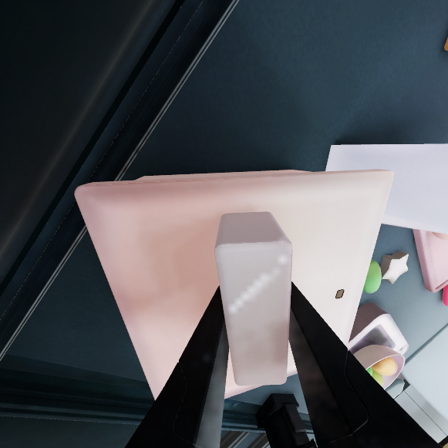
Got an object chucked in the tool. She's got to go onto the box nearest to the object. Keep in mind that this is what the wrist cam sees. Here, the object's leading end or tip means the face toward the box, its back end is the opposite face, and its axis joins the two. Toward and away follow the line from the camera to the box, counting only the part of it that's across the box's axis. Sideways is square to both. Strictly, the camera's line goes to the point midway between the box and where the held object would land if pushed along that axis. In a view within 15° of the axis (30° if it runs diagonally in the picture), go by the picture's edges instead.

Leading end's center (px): [250, 278]
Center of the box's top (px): [268, 309]
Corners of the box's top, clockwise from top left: [68, 184], [400, 169], [344, 357], [161, 422]
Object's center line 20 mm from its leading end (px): [253, 306]
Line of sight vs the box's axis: 48.4°
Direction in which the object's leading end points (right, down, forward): [-0.04, -0.44, 0.90]
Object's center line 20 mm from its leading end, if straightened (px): [265, 304]
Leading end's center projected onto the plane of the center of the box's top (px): [248, 274]

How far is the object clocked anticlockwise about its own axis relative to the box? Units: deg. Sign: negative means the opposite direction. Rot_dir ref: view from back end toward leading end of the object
2.4

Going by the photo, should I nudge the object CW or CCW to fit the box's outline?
Nudge it 2.4° CW.

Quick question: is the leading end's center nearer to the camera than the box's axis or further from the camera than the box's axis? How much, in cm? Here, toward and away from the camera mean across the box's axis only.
3.07 cm nearer

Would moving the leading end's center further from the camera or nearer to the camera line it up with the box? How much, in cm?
3.07 cm further

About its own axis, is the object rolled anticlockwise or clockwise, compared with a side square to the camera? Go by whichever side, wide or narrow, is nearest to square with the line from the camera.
Clockwise

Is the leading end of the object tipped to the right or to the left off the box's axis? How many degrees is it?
14.4° right

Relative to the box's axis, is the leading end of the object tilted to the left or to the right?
Right
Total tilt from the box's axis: 15.3°
